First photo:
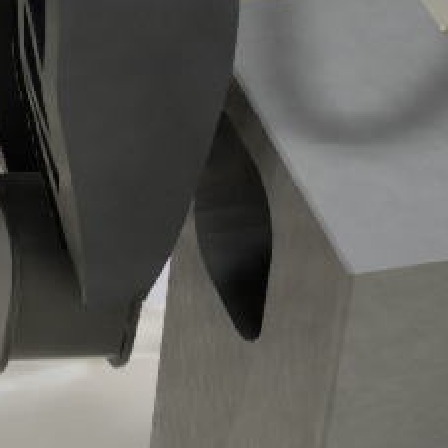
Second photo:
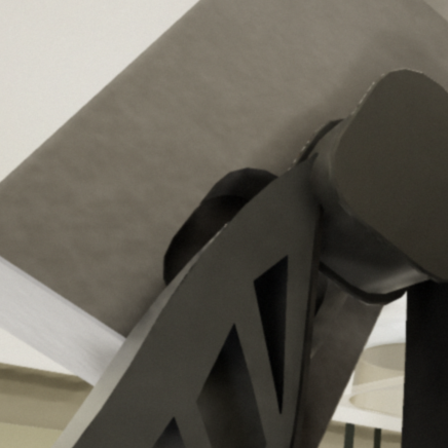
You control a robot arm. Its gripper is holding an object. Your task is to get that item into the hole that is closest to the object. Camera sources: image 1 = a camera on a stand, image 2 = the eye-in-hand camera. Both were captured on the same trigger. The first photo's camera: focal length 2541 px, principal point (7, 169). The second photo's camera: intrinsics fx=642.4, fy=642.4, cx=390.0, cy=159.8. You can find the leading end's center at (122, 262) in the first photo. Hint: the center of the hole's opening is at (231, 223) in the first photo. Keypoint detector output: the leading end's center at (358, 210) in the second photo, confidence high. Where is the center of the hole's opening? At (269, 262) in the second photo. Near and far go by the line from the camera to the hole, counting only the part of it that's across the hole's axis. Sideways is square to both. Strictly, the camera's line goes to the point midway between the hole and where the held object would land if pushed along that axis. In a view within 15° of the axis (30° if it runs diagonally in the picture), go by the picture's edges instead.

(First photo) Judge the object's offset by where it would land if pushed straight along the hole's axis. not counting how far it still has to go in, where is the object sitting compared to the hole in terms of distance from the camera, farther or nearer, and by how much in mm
farther, 10.6 mm
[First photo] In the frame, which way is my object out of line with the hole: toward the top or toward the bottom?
bottom
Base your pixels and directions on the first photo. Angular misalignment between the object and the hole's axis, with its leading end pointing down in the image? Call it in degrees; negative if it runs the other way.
6
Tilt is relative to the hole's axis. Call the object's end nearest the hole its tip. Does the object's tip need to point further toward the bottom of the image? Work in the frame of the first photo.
No
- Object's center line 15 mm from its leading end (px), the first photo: (25, 266)
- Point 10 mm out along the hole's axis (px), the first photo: (167, 233)
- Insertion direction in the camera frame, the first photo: [0.96, -0.13, 0.24]
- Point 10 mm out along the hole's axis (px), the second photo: (293, 243)
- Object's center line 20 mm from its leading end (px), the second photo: (427, 172)
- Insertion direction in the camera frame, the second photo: [-0.52, 0.42, 0.74]
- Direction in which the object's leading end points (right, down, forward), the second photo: [-0.53, 0.33, 0.78]
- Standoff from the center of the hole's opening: 14.2 mm
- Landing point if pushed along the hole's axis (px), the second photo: (320, 239)
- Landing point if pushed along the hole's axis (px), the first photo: (213, 248)
